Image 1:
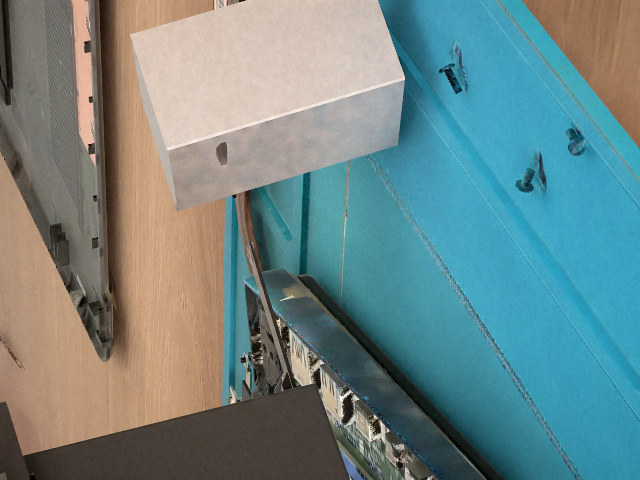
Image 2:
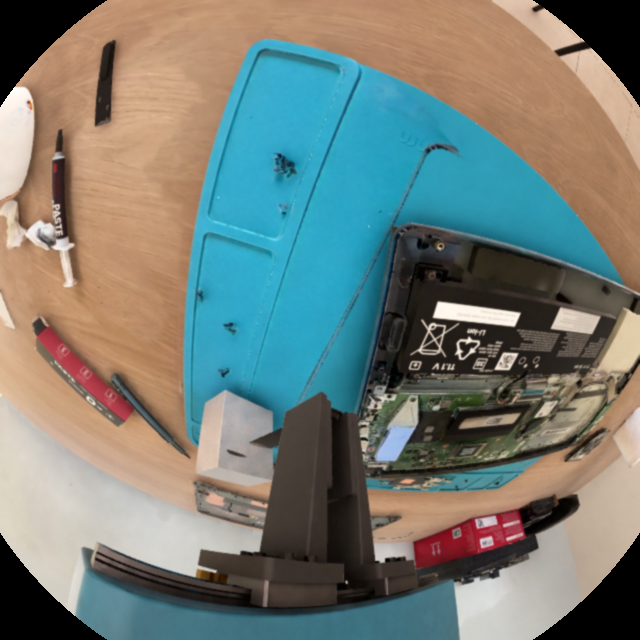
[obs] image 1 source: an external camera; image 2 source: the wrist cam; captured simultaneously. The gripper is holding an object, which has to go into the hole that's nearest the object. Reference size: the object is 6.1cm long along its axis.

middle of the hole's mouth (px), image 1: (221, 154)
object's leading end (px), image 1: (250, 250)
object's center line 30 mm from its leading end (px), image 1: (285, 369)
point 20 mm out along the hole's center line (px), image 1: (247, 231)
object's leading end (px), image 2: (258, 446)
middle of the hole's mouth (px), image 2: (236, 454)
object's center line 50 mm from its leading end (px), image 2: (320, 420)
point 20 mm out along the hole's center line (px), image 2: (255, 447)
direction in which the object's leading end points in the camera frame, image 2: [-0.72, 0.54, 0.44]
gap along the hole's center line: 25 mm
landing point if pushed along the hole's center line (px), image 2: (234, 454)
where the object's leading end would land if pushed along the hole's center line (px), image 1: (218, 153)

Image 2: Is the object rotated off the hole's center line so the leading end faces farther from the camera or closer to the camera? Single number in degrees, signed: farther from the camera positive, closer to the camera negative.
4.9

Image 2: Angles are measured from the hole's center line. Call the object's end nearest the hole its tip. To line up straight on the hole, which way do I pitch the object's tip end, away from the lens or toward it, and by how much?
Toward the lens, 4.9°

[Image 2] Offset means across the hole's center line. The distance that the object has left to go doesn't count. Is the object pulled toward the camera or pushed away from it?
pulled

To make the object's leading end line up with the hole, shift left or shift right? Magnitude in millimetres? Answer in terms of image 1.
right, 1 mm

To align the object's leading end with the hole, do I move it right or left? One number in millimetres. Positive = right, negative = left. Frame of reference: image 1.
1

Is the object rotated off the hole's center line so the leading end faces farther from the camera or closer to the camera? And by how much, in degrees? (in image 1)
farther, 4.8°

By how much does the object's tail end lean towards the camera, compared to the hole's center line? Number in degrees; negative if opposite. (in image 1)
4.8
